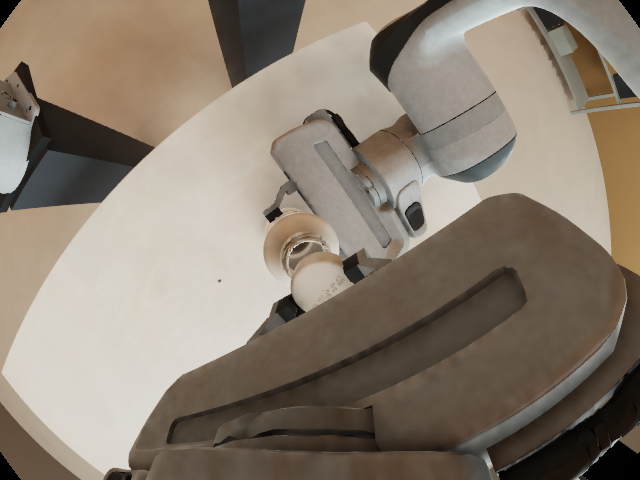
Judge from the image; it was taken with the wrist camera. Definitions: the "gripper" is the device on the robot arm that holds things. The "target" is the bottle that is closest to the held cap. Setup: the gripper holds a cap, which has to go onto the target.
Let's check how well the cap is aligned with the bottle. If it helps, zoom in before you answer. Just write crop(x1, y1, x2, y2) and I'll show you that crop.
crop(260, 220, 370, 330)
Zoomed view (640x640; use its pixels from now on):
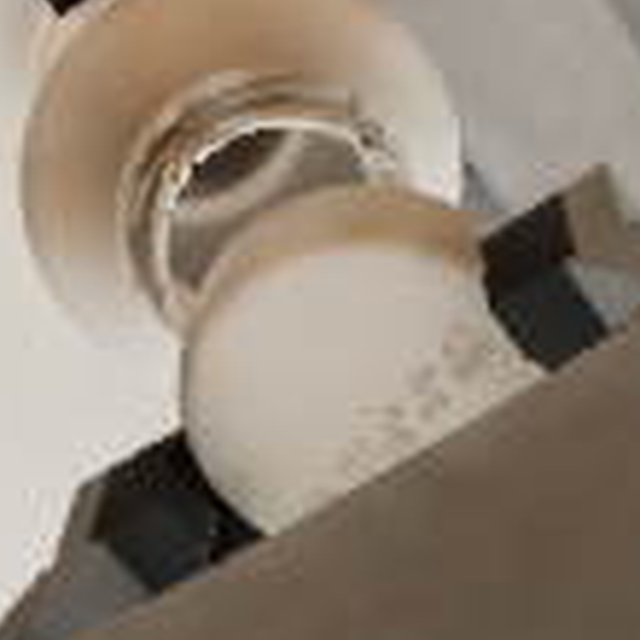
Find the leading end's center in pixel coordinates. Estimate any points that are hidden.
[370, 352]
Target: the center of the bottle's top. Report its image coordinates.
[285, 244]
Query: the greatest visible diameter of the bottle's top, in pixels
269 px
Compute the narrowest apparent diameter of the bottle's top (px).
256 px
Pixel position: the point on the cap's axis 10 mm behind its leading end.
[365, 395]
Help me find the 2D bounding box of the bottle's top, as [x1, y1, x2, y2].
[151, 111, 416, 373]
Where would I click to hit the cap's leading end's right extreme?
[551, 360]
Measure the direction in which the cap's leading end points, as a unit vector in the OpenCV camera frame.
[0.07, -0.29, 0.95]
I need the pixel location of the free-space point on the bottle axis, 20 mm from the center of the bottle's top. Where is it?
[314, 287]
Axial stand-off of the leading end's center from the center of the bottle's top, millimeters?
Hard to tell at this size: probably 14 to 34 mm. A closer look would settle it.
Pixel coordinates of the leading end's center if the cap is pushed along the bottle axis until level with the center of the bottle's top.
[321, 282]
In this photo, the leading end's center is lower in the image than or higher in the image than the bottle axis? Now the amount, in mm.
lower, 5.1 mm
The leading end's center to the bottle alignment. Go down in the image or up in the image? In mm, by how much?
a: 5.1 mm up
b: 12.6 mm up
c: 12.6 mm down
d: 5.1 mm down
a
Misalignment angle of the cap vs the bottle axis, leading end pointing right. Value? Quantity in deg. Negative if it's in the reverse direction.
+15
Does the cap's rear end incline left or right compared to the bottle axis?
left
